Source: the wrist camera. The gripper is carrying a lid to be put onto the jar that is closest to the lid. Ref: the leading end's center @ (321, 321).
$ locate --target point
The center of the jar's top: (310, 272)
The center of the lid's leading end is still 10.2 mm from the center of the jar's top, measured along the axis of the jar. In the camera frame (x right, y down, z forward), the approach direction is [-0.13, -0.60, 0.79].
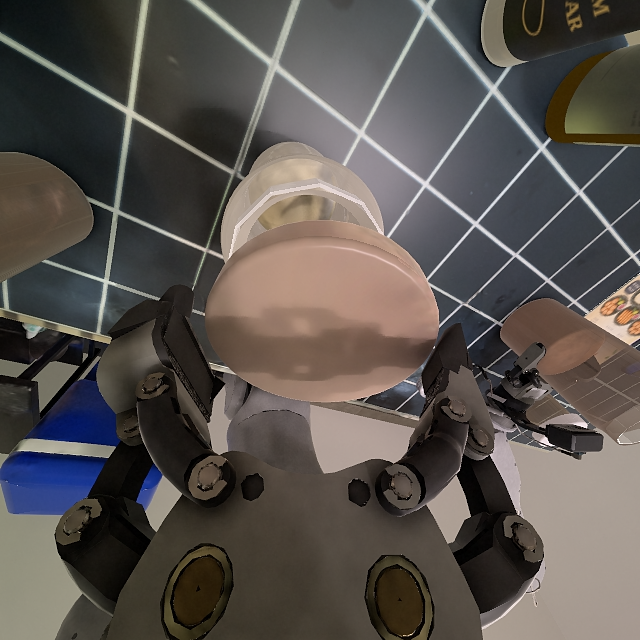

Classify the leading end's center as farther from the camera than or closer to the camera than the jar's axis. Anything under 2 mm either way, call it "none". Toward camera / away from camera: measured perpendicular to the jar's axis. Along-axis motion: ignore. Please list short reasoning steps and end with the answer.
Leading end at (321, 321), jar at (310, 272)
Gap along the axis ≈ 10.2 mm
Pushed straight on, it lands at (319, 309)
Its miss has a component of 38.2 px farther from the camera
Scale that way ≈ 1.65 px/mm
Offset = 38.2 / 1.65 = 23.2 mm
Answer: Farther
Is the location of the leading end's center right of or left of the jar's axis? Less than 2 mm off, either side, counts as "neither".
neither
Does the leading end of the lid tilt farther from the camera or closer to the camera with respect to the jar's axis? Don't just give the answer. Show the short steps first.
Leading end at (321, 321)
10 mm back along its center line: (321, 335)
If it were straight, that would be at (324, 333)
The difference has a component of 1.2 px farther from the camera
At about 1.55 px/mm, that's 1.2 / 1.55 = 0.8 mm
Its tail end leans asin(0.8 / 10) = 5° that way, so its leading end points closer to the camera
Answer: Closer
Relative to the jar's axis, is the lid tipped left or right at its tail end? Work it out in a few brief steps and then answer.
Leading end at (321, 321)
10 mm back along its center line: (321, 335)
If it were straight, that would be at (324, 333)
The difference has a component of 3.6 px left
At about 2.05 px/mm, that's 3.6 / 2.05 = 1.8 mm
Its tail end leans asin(1.8 / 10) = 10° that way, so its leading end points right
Answer: Left
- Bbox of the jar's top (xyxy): [228, 184, 386, 332]
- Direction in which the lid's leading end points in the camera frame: [0.03, -0.69, 0.73]
